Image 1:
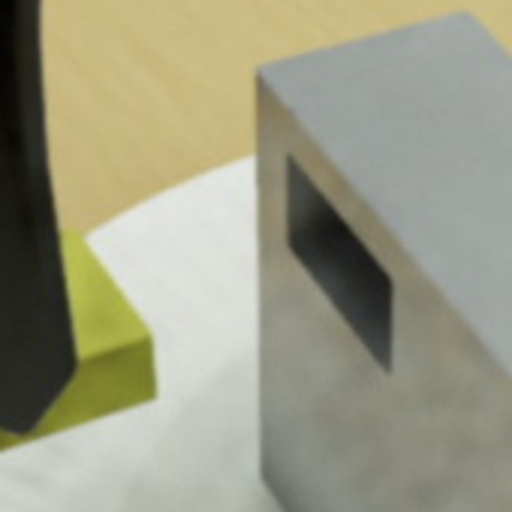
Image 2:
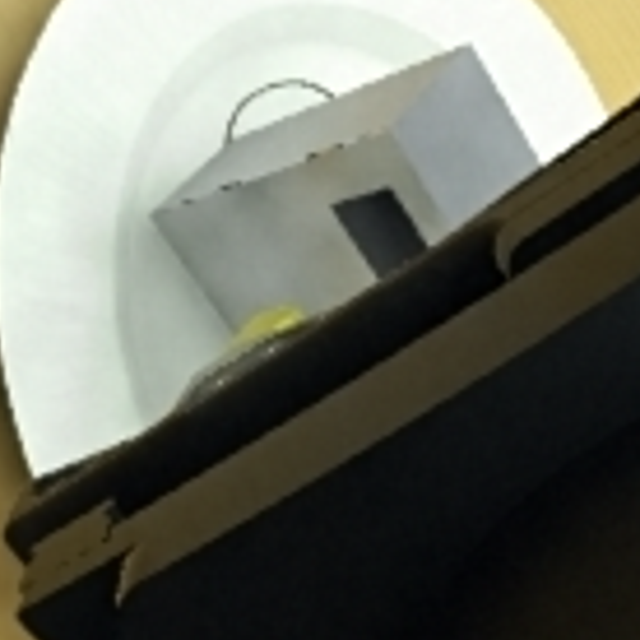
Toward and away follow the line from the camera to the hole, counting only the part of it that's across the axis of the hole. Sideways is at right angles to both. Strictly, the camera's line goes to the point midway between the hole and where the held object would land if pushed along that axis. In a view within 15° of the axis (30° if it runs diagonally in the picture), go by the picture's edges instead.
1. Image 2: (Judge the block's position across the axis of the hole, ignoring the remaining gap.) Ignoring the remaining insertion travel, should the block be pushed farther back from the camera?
Yes.
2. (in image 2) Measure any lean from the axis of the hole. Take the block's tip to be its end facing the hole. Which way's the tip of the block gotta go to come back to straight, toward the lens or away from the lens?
Away
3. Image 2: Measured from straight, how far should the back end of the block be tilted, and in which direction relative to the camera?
2.1°, toward the camera
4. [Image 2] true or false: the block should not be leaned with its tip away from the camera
false
